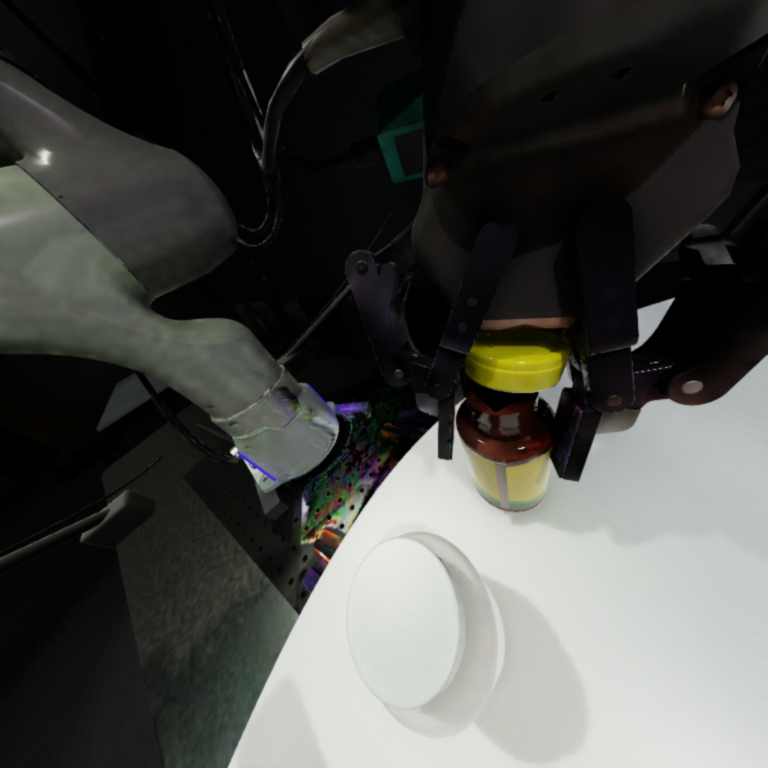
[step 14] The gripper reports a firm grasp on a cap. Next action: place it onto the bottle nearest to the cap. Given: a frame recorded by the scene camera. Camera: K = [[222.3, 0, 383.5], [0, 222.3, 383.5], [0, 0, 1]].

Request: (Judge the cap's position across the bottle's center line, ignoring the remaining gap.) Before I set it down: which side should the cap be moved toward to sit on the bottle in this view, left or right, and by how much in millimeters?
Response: Left, 4.8 millimeters
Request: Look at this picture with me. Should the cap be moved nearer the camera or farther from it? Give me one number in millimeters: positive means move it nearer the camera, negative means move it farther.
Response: +4.9 mm
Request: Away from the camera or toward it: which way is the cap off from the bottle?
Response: away
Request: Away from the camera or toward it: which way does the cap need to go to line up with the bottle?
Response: toward
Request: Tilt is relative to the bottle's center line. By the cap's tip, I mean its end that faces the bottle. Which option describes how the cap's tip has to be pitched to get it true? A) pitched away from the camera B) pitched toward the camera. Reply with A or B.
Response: A
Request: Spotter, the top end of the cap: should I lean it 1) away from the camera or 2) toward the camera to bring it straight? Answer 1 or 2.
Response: 2
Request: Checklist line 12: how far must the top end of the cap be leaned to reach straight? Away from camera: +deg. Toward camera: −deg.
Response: -14°
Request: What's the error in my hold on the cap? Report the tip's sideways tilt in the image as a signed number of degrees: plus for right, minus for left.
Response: -10°
